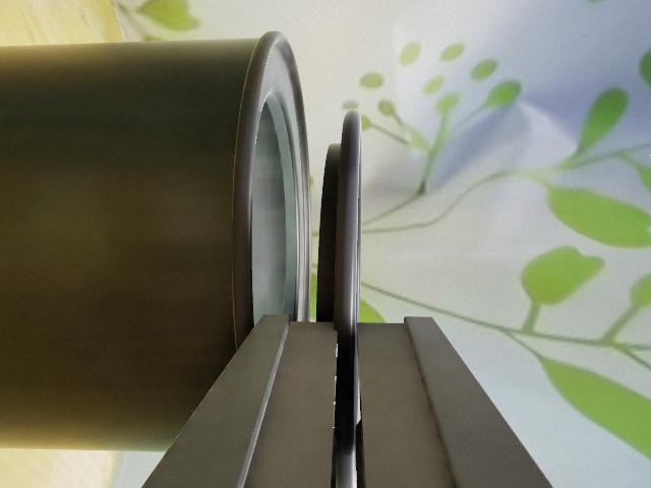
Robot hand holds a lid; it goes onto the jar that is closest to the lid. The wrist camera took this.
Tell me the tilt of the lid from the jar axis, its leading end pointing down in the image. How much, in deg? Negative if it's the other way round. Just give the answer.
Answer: -1
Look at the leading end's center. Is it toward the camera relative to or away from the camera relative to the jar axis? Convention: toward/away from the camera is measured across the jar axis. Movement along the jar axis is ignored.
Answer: toward
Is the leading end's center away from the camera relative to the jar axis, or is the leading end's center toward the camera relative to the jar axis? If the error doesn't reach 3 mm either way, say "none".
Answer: toward
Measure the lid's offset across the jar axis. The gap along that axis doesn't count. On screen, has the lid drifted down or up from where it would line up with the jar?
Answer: Down
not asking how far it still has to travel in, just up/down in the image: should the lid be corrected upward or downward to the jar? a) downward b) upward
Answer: b
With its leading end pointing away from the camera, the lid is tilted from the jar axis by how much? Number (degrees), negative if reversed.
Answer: 0
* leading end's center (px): [330, 305]
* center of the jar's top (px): [292, 245]
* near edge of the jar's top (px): [249, 229]
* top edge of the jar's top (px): [293, 47]
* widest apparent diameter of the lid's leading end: 335 px
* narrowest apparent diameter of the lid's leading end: 22 px
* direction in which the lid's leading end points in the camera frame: [-1.00, -0.02, 0.07]
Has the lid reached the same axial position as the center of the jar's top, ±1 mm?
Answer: no
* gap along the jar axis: 10.7 mm
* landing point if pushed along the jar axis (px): [283, 305]
